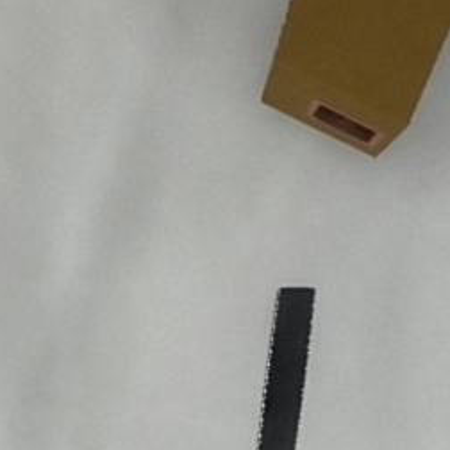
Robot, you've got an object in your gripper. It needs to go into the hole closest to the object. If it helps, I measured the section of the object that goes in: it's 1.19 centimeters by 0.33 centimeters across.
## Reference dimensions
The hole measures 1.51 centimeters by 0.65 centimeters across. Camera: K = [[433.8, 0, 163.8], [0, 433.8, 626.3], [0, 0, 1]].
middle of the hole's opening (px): (344, 124)
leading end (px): (296, 288)
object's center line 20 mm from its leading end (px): (285, 373)
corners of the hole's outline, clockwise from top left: (319, 103), (377, 132), (367, 144), (312, 116)
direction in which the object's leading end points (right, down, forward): [0.01, -0.88, -0.48]
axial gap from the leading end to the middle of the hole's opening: 31 mm
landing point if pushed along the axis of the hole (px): (358, 129)
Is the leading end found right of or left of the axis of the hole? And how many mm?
3 mm right
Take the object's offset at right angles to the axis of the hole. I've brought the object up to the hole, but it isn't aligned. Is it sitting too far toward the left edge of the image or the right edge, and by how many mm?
The right edge, 3 mm
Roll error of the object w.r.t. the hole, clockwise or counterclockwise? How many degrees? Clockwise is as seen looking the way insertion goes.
0 degrees
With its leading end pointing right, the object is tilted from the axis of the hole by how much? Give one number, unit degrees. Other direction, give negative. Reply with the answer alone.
-18
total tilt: 18 degrees
